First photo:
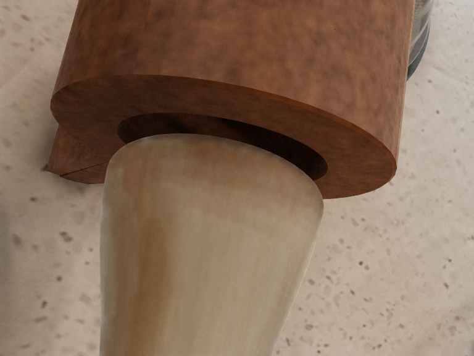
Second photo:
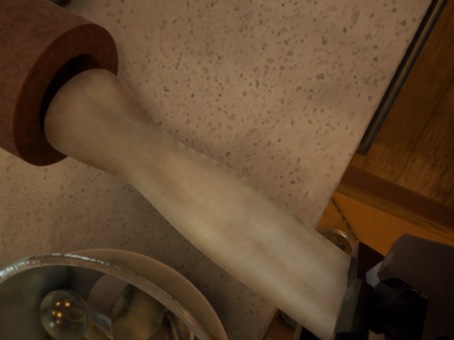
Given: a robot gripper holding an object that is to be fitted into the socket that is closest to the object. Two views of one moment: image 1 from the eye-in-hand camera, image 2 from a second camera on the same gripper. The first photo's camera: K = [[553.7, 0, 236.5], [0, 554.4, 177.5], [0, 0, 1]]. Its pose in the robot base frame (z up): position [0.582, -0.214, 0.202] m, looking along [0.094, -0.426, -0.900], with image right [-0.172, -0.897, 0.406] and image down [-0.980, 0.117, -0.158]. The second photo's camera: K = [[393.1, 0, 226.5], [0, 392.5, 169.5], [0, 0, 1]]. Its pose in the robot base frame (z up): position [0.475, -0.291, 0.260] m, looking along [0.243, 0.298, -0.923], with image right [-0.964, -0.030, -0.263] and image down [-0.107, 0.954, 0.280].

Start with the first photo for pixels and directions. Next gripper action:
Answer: Swing the object's back end 11.3 deg away from the viewer, pivoting on its leading end. Shift the object 3.7 mm away from the viewer. Then slide it straight in.
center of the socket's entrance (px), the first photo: (221, 154)
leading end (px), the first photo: (217, 180)
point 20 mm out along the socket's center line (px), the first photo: (205, 242)
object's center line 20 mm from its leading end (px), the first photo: (199, 270)
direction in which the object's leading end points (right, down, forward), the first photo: [0.16, -0.89, 0.43]
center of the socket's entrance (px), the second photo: (73, 99)
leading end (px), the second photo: (80, 108)
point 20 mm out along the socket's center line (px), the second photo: (108, 116)
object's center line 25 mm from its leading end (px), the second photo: (117, 135)
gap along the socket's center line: 7.1 mm
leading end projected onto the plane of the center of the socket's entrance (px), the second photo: (68, 102)
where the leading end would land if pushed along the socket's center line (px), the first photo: (223, 149)

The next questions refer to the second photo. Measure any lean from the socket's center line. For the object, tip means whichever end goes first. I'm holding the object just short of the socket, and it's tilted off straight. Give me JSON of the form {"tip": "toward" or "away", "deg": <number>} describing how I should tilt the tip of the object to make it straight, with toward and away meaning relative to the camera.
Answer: {"tip": "toward", "deg": 8.1}

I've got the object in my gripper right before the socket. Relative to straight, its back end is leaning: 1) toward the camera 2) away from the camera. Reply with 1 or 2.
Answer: 1
